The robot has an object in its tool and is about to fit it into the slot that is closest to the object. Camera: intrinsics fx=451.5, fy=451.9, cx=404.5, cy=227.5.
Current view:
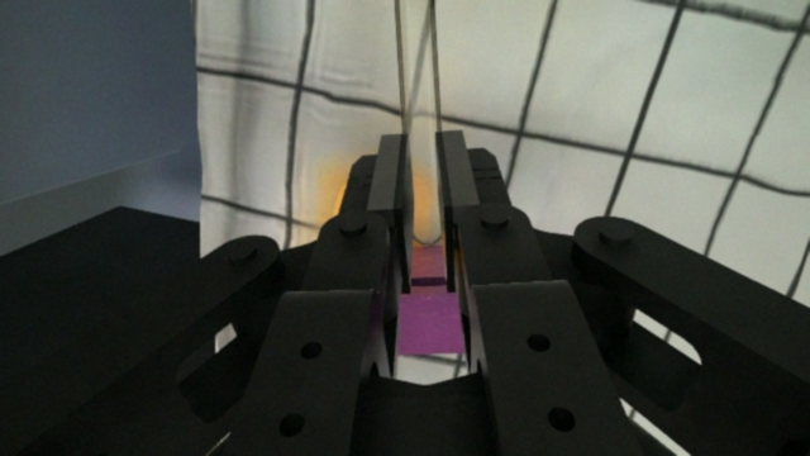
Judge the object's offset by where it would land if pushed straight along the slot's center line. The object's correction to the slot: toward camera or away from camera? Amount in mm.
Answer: Away from camera, 5.2 mm.
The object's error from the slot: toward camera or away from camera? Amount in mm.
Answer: Toward camera, 5.2 mm.
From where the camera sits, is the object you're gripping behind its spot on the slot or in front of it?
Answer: In front
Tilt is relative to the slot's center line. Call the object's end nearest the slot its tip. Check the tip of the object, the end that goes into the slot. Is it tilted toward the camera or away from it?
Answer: Away from it
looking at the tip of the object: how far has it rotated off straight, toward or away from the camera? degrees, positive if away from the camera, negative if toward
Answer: +5°
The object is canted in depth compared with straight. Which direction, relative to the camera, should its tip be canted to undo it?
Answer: Toward the camera
